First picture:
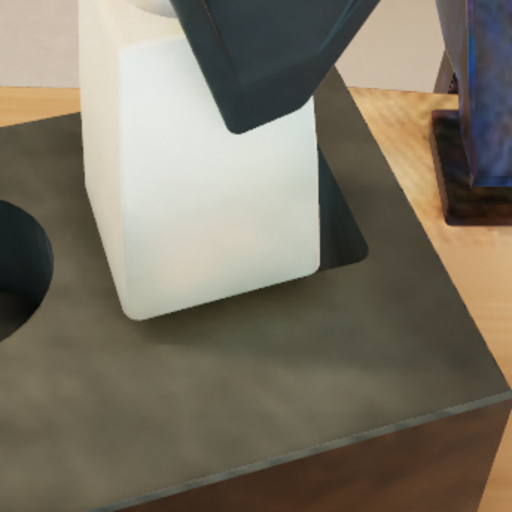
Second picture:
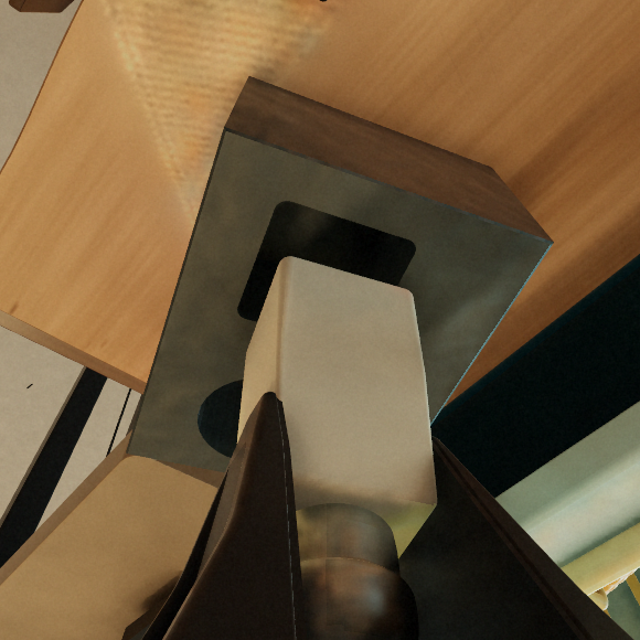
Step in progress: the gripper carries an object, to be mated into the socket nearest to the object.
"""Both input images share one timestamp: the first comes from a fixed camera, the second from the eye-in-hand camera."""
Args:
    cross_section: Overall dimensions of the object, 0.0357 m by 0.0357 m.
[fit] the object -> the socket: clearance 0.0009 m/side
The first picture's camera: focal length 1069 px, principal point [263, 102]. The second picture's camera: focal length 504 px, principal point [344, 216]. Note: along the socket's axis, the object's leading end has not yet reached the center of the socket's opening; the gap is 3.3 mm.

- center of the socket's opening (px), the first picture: [246, 206]
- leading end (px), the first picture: [199, 225]
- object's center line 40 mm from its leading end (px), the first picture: [191, 57]
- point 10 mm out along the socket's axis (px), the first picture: [247, 170]
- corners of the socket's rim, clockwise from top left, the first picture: [130, 158], [307, 121], [374, 258], [175, 306]
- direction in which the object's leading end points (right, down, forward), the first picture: [-0.01, 0.74, 0.67]
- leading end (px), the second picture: [327, 324]
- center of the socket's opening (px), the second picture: [324, 280]
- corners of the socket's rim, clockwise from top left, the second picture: [278, 197], [420, 243], [362, 350], [234, 315]
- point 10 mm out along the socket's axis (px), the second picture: [325, 304]
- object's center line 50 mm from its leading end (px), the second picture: [329, 508]
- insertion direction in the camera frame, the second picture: [-0.06, -0.47, 0.88]
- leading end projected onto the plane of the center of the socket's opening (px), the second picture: [327, 316]
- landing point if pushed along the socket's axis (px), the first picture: [199, 237]
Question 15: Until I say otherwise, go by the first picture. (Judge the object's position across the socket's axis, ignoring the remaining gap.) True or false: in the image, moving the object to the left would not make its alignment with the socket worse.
False
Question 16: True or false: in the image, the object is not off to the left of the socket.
False
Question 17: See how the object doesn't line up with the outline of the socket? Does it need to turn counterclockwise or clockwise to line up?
clockwise
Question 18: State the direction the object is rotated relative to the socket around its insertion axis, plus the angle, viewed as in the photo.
counterclockwise, 2°
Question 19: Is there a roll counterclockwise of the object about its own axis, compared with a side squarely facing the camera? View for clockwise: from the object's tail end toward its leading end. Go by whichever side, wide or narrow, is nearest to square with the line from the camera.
yes
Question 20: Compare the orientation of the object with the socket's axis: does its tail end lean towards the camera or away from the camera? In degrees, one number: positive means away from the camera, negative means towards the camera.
1
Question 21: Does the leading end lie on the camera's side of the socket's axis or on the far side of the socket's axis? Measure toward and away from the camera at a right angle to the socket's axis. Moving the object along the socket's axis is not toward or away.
camera's side
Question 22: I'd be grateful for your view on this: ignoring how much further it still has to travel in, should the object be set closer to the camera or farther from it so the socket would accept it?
farther
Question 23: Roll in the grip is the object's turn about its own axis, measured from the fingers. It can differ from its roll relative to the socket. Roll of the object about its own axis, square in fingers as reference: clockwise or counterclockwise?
counterclockwise
